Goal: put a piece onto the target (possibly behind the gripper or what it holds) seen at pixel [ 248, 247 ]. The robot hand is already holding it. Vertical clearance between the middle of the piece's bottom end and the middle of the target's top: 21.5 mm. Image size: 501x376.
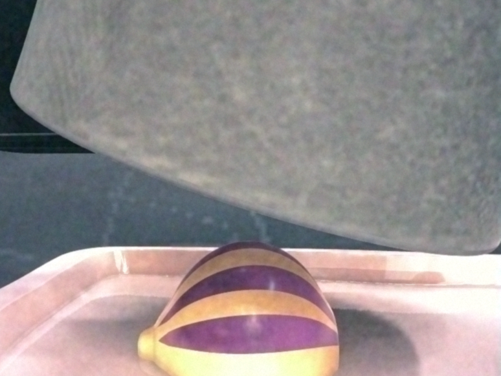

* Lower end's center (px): [250, 156]
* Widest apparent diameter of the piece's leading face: 511 px
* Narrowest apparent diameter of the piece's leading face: 83 px
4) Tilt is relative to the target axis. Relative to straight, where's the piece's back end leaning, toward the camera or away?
It's leaning toward the camera.
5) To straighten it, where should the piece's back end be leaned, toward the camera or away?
It should be leaned away from the camera.
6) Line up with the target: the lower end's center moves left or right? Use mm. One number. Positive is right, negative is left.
-0.6
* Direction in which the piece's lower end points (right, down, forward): [-0.29, 0.90, 0.32]
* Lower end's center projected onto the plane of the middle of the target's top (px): [250, 237]
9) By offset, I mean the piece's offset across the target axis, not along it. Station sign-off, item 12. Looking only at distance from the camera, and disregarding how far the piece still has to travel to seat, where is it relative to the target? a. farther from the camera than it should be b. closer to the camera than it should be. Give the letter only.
a
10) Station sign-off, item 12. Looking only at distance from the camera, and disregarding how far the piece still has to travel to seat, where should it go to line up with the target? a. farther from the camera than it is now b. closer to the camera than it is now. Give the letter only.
b
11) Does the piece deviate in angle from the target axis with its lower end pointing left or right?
Left
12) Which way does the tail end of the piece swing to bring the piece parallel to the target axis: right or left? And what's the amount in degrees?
19 degrees left
